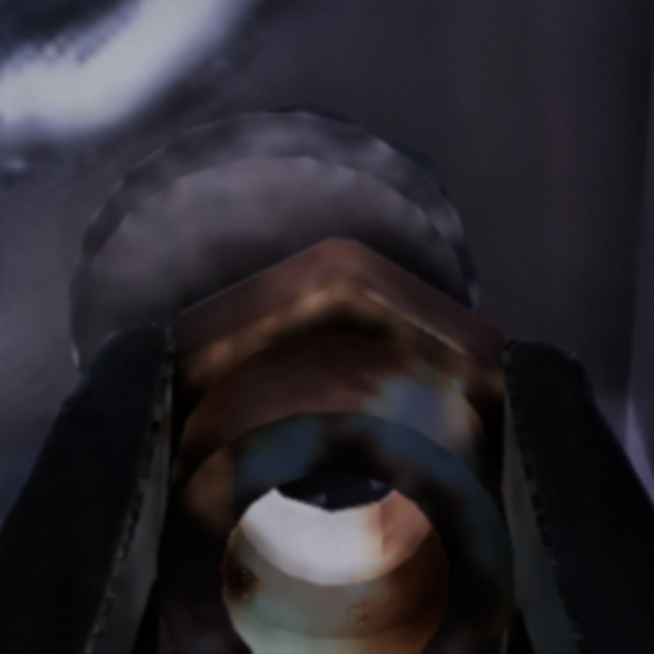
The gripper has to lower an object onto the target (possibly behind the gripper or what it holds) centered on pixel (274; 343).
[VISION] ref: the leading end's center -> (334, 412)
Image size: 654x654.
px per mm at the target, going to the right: 13.4
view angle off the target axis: 38.5°
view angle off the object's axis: 34.1°
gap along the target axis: 2.9 mm
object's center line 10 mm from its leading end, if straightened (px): (343, 526)
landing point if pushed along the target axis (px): (332, 384)
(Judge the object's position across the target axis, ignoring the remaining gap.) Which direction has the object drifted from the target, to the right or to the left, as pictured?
It has drifted to the right.
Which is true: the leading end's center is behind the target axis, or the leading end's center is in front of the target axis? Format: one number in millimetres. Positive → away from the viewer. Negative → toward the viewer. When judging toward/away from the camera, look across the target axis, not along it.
+3.8
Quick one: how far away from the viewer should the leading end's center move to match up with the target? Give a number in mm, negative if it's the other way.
-3.8
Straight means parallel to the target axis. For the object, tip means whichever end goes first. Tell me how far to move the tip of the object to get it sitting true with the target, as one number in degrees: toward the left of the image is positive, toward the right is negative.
2.8°
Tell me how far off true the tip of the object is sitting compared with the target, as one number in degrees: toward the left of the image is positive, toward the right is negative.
-2.8°
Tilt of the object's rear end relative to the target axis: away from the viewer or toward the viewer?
toward
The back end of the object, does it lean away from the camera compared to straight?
No
